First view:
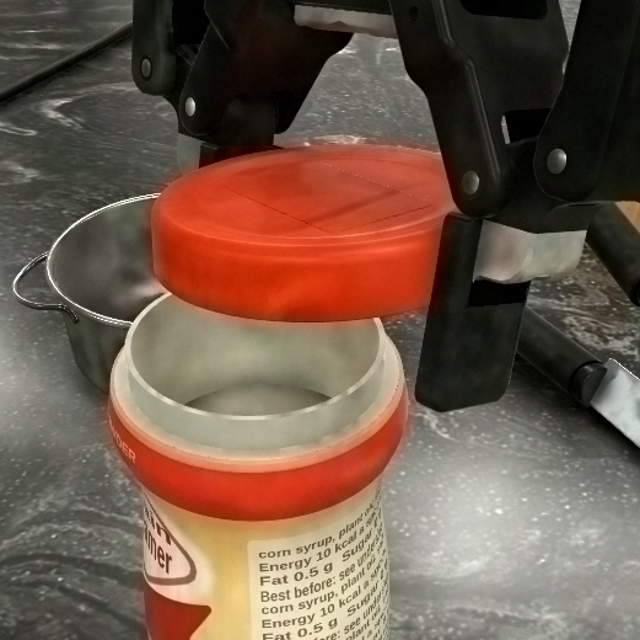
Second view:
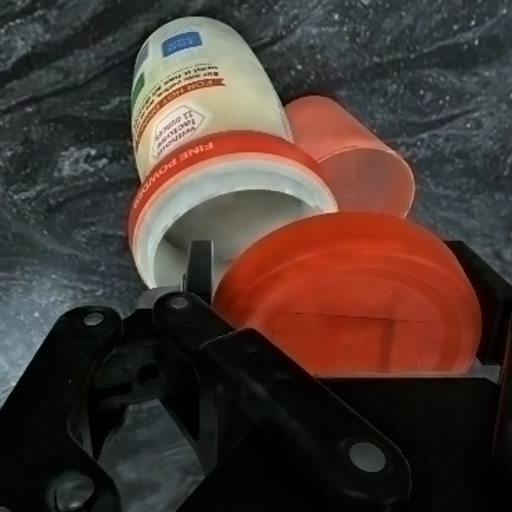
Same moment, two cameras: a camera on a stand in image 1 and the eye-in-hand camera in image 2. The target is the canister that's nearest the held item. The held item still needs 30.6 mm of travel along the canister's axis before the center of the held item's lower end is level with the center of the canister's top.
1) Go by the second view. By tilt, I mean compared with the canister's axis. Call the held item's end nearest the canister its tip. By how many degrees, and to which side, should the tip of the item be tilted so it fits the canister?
7° to the left
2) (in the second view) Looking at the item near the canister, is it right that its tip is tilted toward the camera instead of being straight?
No
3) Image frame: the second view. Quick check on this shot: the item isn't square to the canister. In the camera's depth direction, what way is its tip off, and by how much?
Away from the camera, 7°
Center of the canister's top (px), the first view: [255, 338]
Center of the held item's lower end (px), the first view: [325, 254]
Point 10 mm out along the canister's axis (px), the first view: [253, 302]
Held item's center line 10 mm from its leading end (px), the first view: [324, 208]
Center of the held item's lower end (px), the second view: [336, 318]
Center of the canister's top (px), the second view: [244, 264]
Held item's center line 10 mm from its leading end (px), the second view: [343, 344]
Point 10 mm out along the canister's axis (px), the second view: [250, 285]
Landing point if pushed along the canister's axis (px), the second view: [307, 249]
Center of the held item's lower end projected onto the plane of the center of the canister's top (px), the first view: [324, 372]
